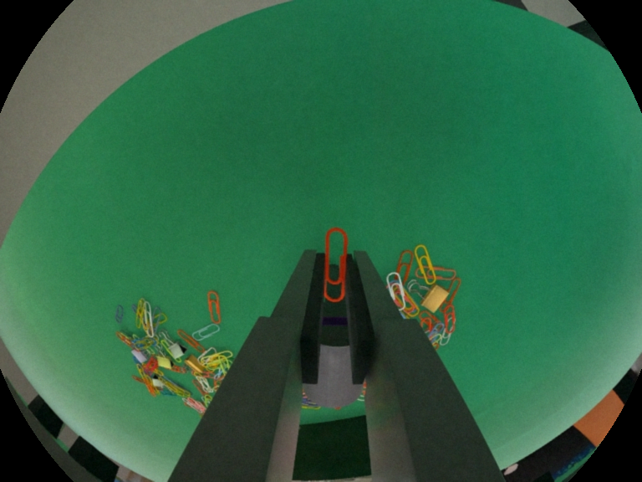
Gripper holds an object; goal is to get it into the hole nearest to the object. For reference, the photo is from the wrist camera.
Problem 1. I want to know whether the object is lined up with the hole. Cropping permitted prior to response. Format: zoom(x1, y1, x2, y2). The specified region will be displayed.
zoom(240, 220, 400, 380)
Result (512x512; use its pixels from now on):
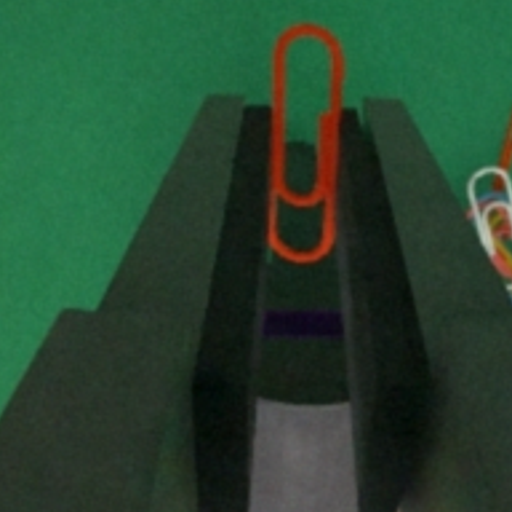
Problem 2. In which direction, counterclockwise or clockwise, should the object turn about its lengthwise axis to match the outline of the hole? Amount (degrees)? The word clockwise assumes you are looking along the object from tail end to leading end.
Counterclockwise, 16°
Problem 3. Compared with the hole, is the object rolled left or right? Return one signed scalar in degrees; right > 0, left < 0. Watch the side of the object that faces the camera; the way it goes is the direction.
-16
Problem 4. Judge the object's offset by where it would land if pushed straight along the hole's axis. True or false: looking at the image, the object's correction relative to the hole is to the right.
True
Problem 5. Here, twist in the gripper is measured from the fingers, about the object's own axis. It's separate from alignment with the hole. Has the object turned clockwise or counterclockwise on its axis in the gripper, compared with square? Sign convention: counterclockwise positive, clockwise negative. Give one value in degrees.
-14
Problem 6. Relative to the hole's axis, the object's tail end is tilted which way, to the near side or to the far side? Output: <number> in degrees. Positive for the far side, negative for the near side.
0
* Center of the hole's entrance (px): (308, 323)
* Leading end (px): (298, 261)
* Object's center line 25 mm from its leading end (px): (304, 48)
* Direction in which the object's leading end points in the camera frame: [0.00, 0.95, 0.31]
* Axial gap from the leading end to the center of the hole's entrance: 9 mm
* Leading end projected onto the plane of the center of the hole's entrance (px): (295, 322)
